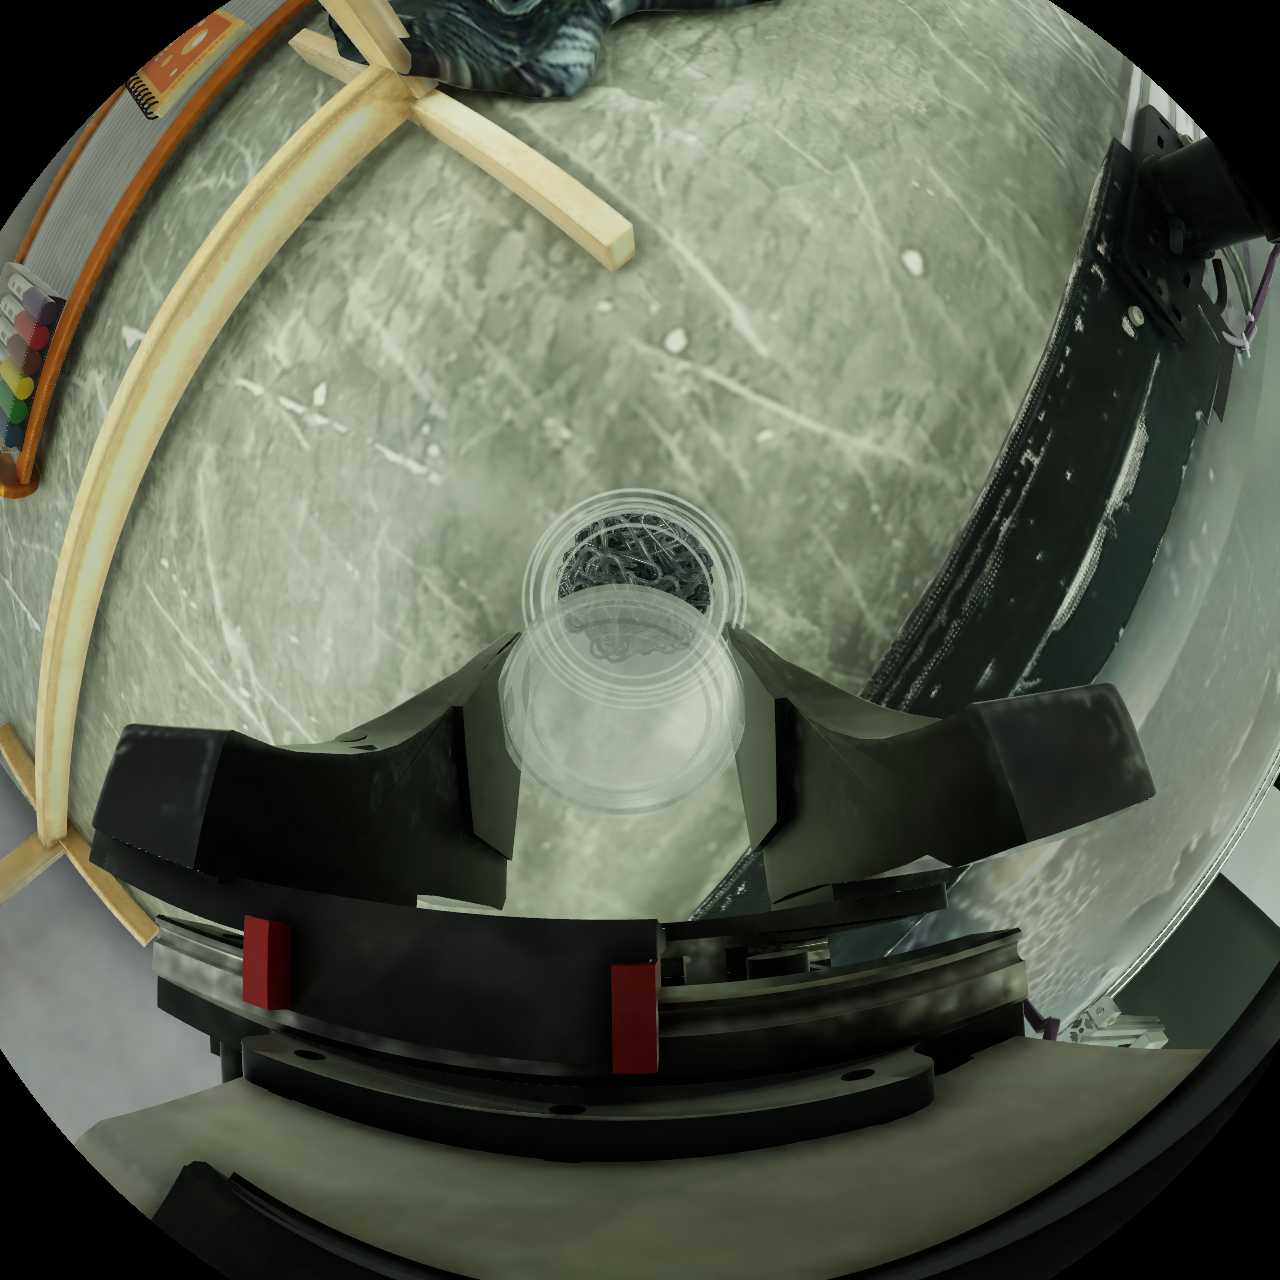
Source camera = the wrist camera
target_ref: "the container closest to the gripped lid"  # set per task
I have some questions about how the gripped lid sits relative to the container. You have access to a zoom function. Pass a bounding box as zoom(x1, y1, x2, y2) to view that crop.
zoom(460, 420, 930, 890)
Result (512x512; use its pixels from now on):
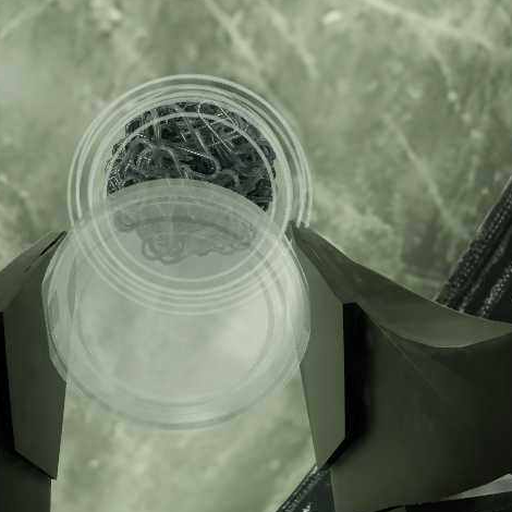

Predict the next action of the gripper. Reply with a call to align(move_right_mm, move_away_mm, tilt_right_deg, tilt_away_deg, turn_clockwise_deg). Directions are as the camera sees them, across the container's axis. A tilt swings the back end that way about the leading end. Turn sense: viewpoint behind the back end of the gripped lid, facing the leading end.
align(0.0, -21.8, -1, -3, 0)

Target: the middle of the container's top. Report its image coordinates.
(189, 200)

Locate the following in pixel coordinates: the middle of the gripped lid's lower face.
(176, 302)

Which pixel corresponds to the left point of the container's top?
(87, 188)

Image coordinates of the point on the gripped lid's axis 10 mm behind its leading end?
(174, 322)

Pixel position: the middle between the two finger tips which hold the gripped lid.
(174, 221)

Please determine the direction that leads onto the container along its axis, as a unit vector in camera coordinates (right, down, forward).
[0.01, -0.27, 0.96]

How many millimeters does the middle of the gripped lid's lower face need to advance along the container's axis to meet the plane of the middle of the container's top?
Unclear when looking along the axis: roughly 3 to 17 mm. A look from the side would settle it.

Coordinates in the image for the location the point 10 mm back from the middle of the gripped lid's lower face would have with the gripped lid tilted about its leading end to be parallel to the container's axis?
(174, 320)

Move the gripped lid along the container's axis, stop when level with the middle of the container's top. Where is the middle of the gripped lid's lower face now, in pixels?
(178, 286)
